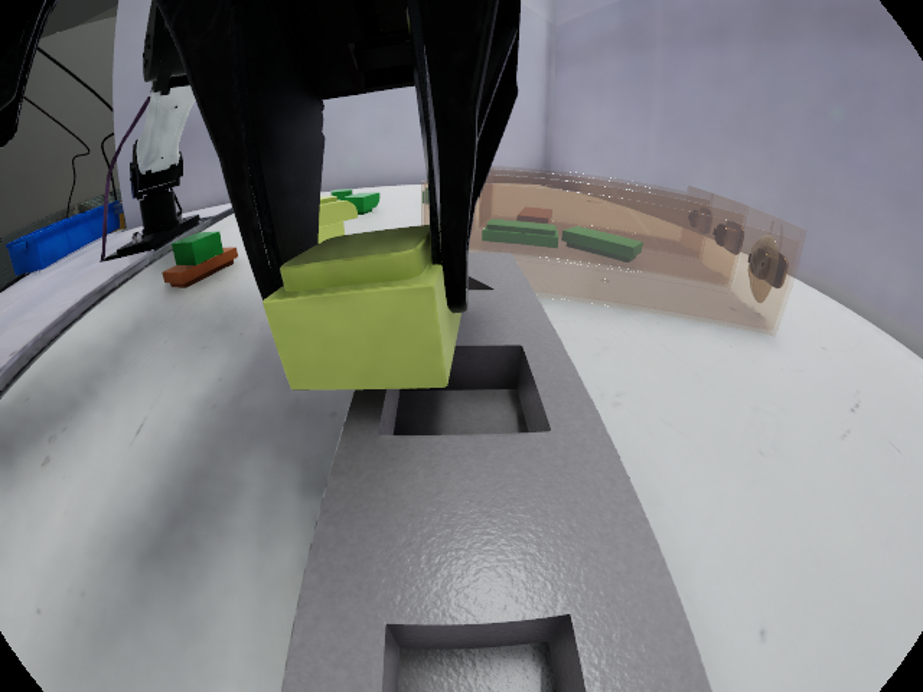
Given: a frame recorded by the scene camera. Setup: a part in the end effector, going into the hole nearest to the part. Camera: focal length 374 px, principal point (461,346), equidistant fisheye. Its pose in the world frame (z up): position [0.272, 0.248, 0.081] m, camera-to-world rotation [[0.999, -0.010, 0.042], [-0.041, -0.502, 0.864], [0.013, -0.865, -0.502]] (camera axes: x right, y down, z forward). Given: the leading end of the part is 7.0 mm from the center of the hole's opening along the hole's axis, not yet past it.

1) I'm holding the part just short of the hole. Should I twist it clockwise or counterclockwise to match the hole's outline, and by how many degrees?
Counterclockwise, 7 degrees.

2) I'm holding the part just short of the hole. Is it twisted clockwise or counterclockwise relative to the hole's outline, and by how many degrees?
Clockwise, 7 degrees.

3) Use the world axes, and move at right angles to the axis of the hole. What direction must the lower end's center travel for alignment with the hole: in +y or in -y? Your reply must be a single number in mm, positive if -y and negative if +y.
3.3

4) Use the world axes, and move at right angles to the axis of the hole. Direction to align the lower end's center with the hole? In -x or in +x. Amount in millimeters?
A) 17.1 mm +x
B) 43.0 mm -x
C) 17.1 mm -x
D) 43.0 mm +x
A

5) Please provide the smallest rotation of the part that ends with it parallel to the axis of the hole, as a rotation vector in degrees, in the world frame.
[3, 6, 0]

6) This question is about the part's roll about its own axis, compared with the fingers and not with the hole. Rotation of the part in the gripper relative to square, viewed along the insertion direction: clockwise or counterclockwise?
Clockwise

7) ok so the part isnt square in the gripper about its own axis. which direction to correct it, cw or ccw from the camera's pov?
ccw

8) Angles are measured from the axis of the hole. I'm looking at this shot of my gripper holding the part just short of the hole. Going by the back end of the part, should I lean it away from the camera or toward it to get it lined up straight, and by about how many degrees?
Toward the camera, 3°

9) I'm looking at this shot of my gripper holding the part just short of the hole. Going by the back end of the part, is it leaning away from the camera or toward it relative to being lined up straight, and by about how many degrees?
Away from the camera, 3°

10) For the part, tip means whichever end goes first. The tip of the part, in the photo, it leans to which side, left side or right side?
right

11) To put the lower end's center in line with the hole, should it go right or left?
Right

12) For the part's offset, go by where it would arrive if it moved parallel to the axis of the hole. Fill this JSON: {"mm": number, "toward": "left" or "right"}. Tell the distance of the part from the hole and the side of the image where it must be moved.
{"mm": 16.8, "toward": "right"}

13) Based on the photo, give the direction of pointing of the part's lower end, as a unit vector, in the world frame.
[0.11, -0.05, -0.99]

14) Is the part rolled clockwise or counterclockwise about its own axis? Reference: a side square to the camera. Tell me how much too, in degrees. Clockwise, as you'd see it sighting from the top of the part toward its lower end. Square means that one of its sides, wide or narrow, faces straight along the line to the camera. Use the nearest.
Clockwise, 21°

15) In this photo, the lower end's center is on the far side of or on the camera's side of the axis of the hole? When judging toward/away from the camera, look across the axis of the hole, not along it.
Far side
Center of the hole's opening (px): (462,383)
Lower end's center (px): (383,349)
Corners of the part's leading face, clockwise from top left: (343,323), (461,315), (447,388), (290,390)
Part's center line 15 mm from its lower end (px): (370,284)
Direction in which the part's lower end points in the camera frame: [0.09, 0.88, 0.46]
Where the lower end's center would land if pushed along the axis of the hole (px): (386,375)
